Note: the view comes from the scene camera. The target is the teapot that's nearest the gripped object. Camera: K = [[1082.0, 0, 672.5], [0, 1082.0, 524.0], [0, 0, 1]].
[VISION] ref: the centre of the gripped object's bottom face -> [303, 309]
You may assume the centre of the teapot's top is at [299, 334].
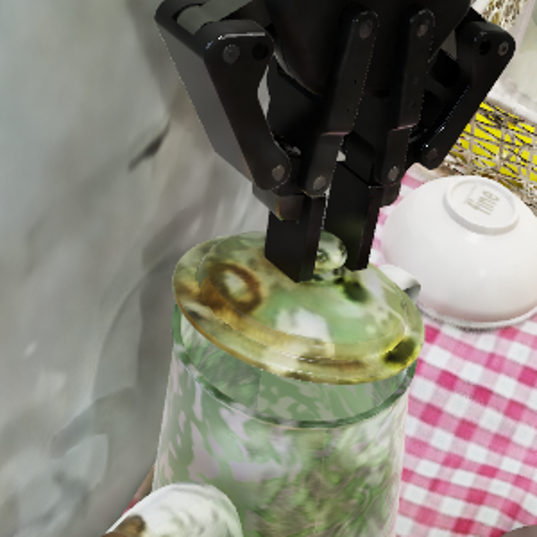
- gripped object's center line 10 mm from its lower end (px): [307, 289]
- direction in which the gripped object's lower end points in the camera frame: [-0.38, 0.70, 0.60]
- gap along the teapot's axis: 15.5 mm
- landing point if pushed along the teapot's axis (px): [300, 335]
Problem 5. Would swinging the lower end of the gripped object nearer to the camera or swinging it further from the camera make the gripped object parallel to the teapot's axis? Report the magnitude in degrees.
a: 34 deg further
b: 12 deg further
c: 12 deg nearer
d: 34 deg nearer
b
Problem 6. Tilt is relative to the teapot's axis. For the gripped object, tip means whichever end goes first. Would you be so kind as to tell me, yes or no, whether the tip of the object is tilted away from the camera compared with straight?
No
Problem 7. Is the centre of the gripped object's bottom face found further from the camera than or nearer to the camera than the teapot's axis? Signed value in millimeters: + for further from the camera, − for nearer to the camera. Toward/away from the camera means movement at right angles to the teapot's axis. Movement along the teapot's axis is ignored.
-0.2
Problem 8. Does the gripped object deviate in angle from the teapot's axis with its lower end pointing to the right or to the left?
left
